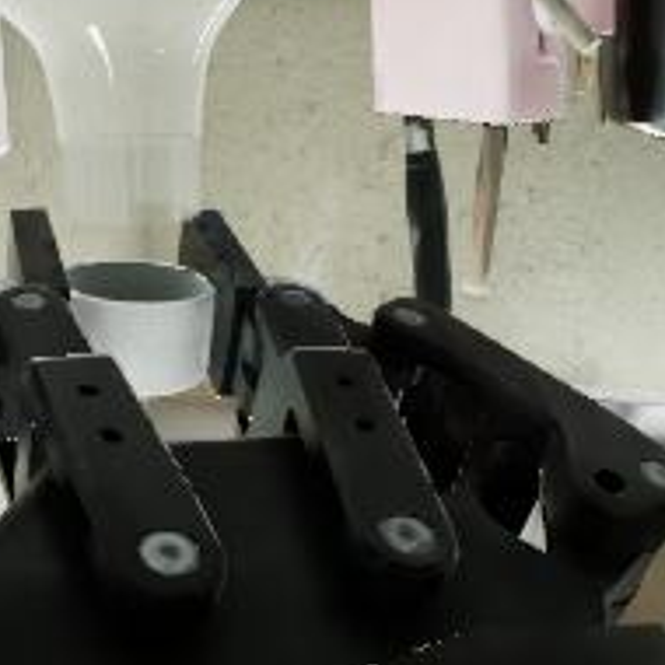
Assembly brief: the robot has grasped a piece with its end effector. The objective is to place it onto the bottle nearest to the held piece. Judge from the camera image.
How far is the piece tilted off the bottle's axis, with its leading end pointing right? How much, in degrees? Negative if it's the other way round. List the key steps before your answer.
Leading end at (133, 280)
10 mm back along its center line: (129, 332)
If it were straight, that would be at (133, 332)
The difference has a component of 4.0 px left
At about 5.37 px/mm, that's 4.0 / 5.37 = 0.7 mm
Its tail end leans asin(0.7 / 10) = 4° that way, so its leading end points right
So: 4
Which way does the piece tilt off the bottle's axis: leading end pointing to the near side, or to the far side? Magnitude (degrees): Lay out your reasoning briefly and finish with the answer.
Leading end at (133, 280)
10 mm back along its center line: (129, 332)
If it were straight, that would be at (133, 332)
The difference has a component of 0.0 px to the far side
At about 1.82 px/mm, that's 0.0 / 1.82 = 0.0 mm
Its tail end leans asin(0.0 / 10) = 0° that way
So: 0°
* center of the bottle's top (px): (132, 213)
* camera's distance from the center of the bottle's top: 15.9 cm
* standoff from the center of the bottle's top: 11.1 mm
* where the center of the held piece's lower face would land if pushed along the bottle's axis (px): (131, 220)
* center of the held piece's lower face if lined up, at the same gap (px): (133, 270)
